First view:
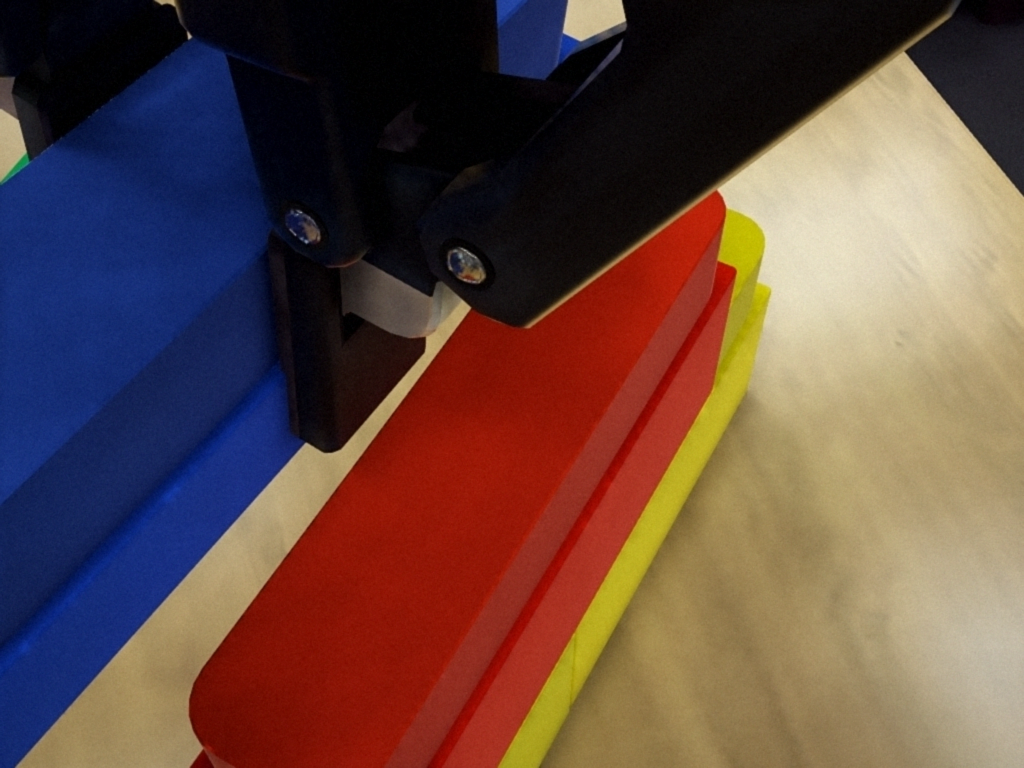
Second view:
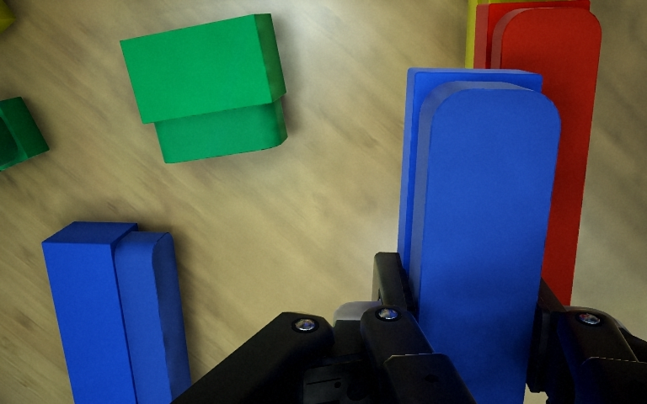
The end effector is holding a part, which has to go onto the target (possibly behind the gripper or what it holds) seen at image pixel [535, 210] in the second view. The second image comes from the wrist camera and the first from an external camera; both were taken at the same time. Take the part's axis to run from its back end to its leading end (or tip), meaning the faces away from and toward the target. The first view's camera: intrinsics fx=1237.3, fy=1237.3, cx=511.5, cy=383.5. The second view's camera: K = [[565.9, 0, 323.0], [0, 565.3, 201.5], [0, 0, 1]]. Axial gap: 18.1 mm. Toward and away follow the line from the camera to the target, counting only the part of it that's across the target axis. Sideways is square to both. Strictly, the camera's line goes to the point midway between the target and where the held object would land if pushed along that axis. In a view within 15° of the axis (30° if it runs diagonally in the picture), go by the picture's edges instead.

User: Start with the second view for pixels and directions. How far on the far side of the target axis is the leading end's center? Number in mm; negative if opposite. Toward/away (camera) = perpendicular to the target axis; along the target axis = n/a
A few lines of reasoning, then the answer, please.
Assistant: The second view: leading end at [446, 279], target at [535, 210]
The first view: leading end at [250, 347], target at [494, 417]
Let g be the gap along the axis, d the offset away from the second view's camera, and s the offset to the right in the second view
s ≈ -32.8 mm
In the second view it looks 5.6 mm out along the axis: 0.39 g + 0.9 d + 0.2 s = 5.6
In the first view it looks 10.8 mm out along the axis: 0.57 g - 0.81 d - 0.16 s = 10.8
Solving: g = 17.9 mm, d = 5.7 mm
Final answer: +5.7
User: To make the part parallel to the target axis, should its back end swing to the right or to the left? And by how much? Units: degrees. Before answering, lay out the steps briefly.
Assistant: Leading end at [446, 279]
30 mm back along its center line: [465, 327]
If it were straight, that would be at [453, 331]
The difference has a component of 12.8 px to the right
At about 3.89 px/mm, that's 12.8 / 3.89 = 3.3 mm
Its back end leans asin(3.3 / 30) = 6° that way, so its leading end points to the left
Final answer: 6° left
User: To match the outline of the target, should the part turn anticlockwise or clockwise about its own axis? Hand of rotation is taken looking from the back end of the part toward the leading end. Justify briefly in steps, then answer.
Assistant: Across its leading end, its midline runs from [395, 277] to [497, 280]
Matched to the target, that would run from [395, 279] to [497, 278]
So it's rolled about 3° clockwise
Final answer: anticlockwise
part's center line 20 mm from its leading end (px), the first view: [238, 251]
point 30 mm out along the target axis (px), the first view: [490, 285]
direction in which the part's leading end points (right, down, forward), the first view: [-0.10, 0.58, 0.81]
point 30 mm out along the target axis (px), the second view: [558, 246]
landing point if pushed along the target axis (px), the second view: [443, 255]
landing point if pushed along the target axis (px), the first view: [271, 422]
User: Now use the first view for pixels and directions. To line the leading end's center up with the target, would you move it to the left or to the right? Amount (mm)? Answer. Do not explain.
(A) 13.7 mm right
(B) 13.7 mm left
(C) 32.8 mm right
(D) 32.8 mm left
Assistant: C
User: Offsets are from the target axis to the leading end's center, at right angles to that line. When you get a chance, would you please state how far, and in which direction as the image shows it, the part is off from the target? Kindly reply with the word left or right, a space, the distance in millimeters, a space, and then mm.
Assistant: left 32.8 mm
